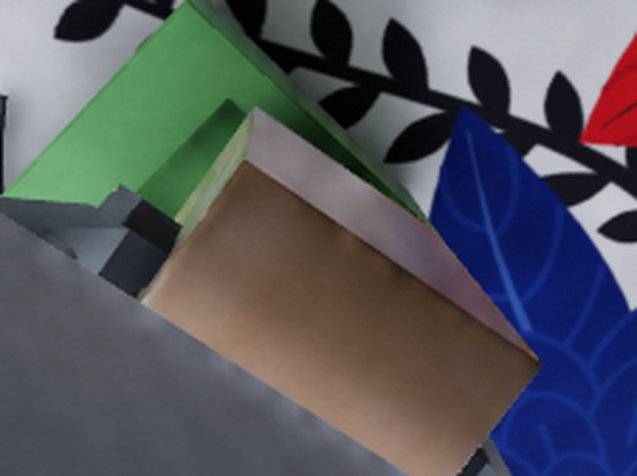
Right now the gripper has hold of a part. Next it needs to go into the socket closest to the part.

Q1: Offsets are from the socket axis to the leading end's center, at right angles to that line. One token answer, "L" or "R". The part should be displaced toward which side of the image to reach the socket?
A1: L
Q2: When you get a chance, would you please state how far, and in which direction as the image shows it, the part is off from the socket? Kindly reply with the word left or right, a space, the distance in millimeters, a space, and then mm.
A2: right 13.6 mm
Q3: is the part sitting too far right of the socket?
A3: yes
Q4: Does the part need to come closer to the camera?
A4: No.
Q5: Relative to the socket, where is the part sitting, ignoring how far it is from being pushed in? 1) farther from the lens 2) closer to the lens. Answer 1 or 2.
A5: 2
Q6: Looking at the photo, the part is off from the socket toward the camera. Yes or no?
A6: Yes
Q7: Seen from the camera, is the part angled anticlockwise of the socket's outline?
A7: Yes
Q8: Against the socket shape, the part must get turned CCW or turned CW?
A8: CW
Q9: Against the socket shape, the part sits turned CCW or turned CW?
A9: CCW
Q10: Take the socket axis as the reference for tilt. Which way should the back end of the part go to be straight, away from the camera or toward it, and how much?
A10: Away from the camera, 5 degrees.
